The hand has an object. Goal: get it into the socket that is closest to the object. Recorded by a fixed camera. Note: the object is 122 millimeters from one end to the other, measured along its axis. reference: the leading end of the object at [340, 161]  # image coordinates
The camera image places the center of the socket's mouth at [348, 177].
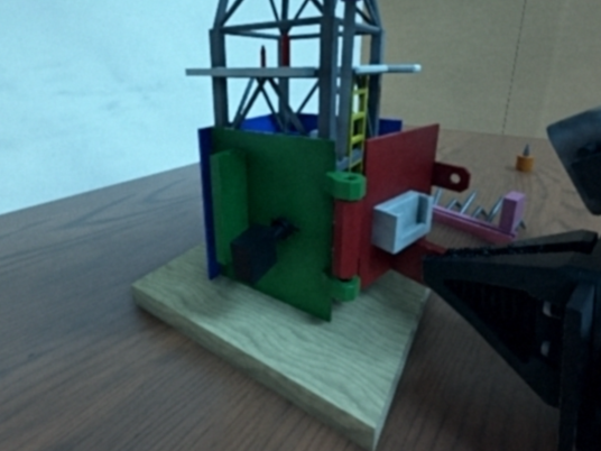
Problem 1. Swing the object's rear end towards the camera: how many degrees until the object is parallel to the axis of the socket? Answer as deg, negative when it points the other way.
0

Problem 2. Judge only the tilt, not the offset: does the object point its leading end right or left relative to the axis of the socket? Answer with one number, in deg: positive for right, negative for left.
-1

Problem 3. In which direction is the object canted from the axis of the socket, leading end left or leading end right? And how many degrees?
1° left

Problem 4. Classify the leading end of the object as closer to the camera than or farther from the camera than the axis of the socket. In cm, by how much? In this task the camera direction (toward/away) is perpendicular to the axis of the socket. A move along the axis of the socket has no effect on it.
0.30 cm farther

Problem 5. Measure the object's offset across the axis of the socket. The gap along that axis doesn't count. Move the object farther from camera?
No

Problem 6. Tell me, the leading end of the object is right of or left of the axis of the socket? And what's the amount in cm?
0.49 cm left

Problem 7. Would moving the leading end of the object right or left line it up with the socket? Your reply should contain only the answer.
right

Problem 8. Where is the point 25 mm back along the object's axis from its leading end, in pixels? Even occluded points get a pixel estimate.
[343, 115]

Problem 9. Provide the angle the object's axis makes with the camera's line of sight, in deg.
74

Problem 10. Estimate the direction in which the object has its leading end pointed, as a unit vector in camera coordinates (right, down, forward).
[-0.01, 0.96, 0.27]

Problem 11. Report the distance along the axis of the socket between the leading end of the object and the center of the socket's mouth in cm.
0.78 cm

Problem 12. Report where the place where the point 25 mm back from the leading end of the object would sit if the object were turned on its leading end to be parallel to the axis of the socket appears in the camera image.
[342, 115]

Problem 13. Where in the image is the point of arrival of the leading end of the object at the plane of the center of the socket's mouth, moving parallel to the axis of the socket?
[339, 175]
